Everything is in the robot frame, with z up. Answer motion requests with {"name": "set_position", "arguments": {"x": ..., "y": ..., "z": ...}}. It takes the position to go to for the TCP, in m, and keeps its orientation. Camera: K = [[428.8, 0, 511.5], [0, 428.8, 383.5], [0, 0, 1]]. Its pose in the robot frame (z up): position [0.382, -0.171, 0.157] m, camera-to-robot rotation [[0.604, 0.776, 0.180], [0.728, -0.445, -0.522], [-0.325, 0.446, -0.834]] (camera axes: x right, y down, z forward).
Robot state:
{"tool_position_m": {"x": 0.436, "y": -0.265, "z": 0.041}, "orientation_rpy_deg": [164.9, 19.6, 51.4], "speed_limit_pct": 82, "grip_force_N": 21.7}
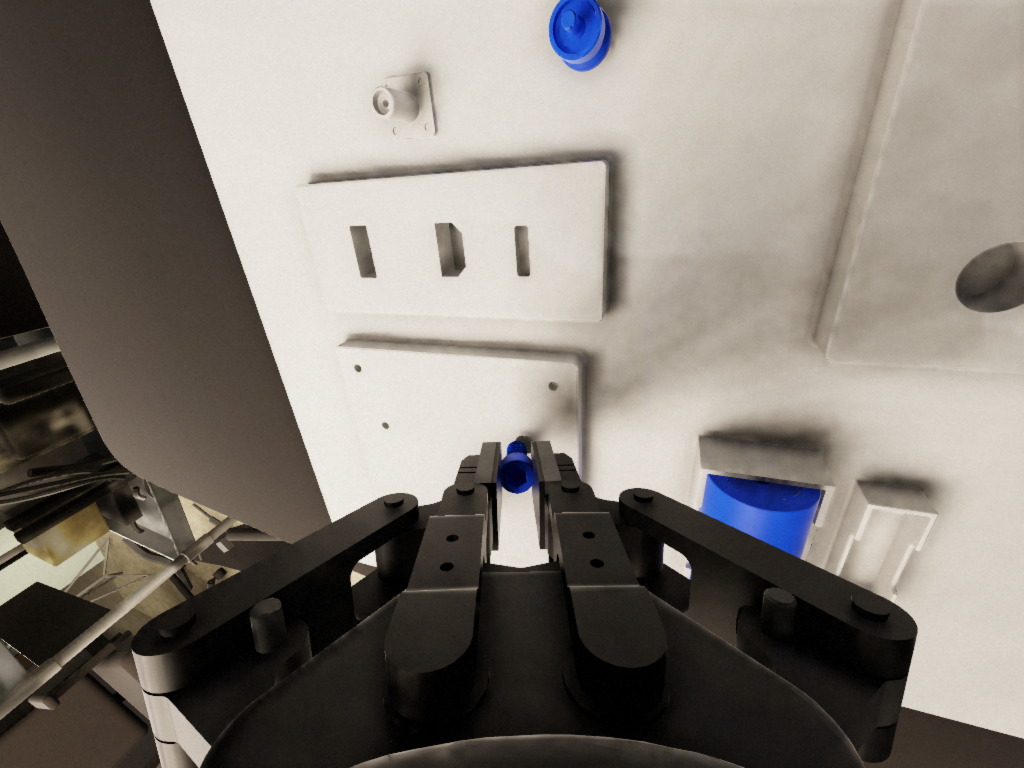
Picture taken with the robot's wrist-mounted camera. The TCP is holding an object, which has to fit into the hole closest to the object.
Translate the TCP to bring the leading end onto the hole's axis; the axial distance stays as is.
{"name": "set_position", "arguments": {"x": 0.437, "y": -0.263, "z": 0.041}}
